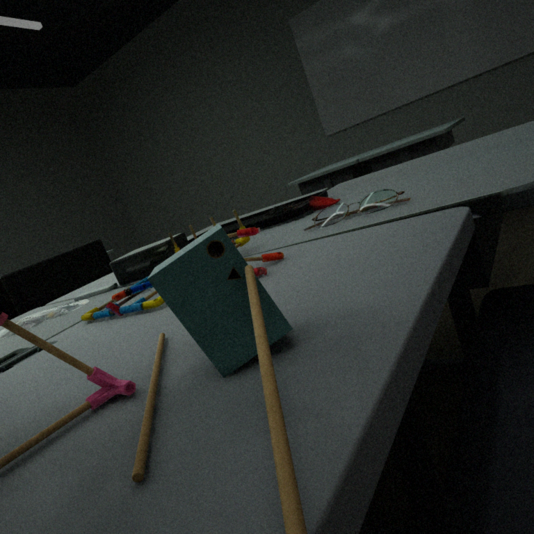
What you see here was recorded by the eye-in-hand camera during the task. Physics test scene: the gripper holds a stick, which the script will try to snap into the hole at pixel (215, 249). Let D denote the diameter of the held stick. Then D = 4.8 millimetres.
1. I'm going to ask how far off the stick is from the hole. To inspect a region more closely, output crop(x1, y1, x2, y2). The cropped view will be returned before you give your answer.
crop(190, 210, 310, 330)
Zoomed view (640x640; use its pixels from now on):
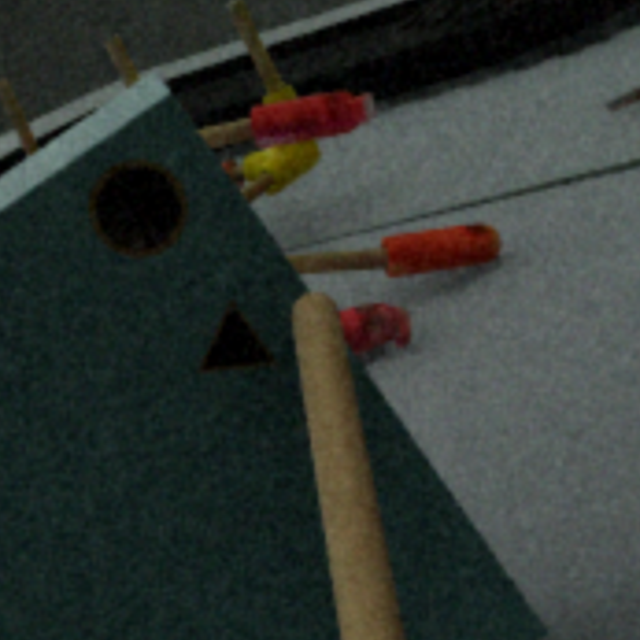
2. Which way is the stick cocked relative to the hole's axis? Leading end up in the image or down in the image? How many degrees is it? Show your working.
Leading end at x=314, y=312
50 mm back along its center line: x=363, y=583
If it were straight, that would be at x=391, y=416
The difference has a component of 172.1 px down in the image
At about 12.46 px/mm, that's 172.1 / 12.46 = 13.8 mm
Its back end leans asin(13.8 / 50) = 16° that way, so its leading end points up in the image
=> 16° up
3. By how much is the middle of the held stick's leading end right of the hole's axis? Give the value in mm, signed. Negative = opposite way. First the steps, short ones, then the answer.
Leading end at x=314, y=312, hole at x=138, y=208
Gap along the axis ≈ 10.7 mm
Pushed straight in, it lands at x=302, y=295
Its miss has a component of 163.2 px right
Scale that way ≈ 9.69 px/mm
Offset = 163.2 / 9.69 = 16.8 mm
=> 16.8
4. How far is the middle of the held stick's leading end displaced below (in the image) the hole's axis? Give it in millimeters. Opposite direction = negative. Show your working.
Leading end at x=314, y=312, hole at x=138, y=208
Gap along the axis ≈ 10.7 mm
Pushed straight in, it lands at x=302, y=295
Its miss has a component of 90.7 px down in the image
Scale that way ≈ 9.6 px/mm
Offset = 90.7 / 9.6 = 9.4 mm
=> 9.4
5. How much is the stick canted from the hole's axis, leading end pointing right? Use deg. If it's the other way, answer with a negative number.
2
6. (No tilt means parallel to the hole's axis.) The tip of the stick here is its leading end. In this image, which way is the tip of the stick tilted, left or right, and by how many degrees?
Right, 2 degrees
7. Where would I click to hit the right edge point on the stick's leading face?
x=338, y=312
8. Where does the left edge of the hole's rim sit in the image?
x=95, y=209
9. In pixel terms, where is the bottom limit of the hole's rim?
x=139, y=250
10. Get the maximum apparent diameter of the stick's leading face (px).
48
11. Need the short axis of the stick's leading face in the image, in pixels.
42
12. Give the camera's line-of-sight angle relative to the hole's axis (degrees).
7
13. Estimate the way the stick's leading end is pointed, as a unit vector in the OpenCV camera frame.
[-0.12, -0.42, 0.90]
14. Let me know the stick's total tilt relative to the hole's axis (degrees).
16
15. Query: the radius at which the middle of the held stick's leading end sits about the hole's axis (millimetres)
19.3
